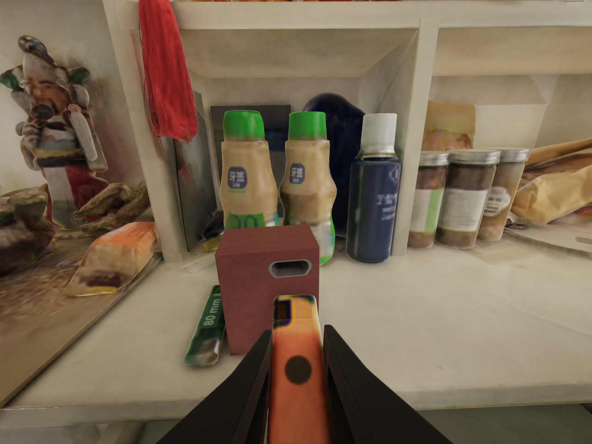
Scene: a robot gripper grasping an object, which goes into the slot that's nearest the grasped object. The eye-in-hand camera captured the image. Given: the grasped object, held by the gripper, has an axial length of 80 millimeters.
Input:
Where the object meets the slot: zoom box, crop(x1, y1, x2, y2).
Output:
crop(140, 184, 400, 444)
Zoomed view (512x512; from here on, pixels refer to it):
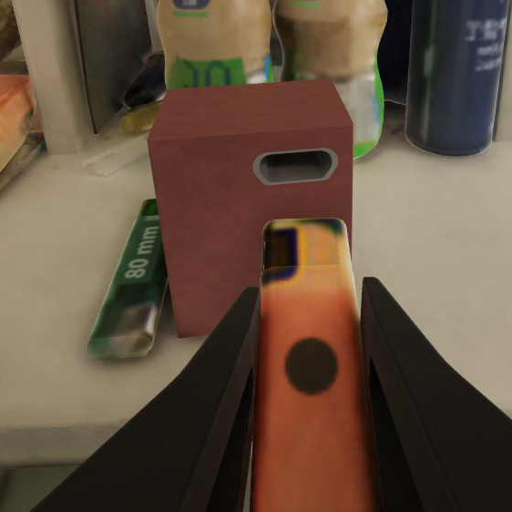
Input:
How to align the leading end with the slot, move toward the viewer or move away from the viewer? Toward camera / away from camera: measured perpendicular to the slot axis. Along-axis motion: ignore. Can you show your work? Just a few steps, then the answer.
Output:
Leading end at [304, 228], slot at [295, 166]
Gap along the axis ≈ 25.7 mm
Pushed straight in, it lands at [295, 176]
Its miss has a component of 9.5 px away from the viewer
Scale that way ≈ 2.71 px/mm
Offset = 9.5 / 2.71 = 3.5 mm
Final answer: Toward
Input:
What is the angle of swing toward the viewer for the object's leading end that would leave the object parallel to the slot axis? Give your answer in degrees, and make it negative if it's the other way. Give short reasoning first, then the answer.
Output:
Leading end at [304, 228]
50 mm back along its center line: [314, 457]
If it were straight, that would be at [339, 416]
The difference has a component of 44.2 px away from the viewer
At about 3.78 px/mm, that's 44.2 / 3.78 = 11.7 mm
Its back end leans asin(11.7 / 50) = 14° that way, so its leading end points toward the viewer
Final answer: -14
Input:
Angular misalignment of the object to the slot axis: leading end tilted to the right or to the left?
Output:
Right
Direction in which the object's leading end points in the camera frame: [-0.04, -0.56, 0.83]
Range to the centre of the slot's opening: 15.2 cm
